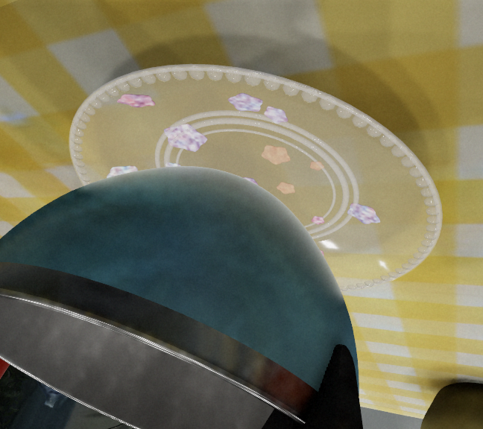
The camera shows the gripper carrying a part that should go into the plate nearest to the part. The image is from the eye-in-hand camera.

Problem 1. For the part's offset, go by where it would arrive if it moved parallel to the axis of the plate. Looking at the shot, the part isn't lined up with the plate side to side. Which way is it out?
Left
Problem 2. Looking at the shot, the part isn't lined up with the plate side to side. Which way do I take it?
Right
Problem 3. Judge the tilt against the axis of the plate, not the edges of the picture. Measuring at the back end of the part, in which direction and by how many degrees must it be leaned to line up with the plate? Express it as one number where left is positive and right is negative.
-6°
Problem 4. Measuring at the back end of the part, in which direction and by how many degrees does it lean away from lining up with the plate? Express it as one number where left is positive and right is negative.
+6°
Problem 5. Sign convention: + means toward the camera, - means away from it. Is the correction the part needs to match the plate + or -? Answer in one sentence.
The correction is +.
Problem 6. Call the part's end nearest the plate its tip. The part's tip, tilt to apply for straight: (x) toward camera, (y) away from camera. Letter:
x
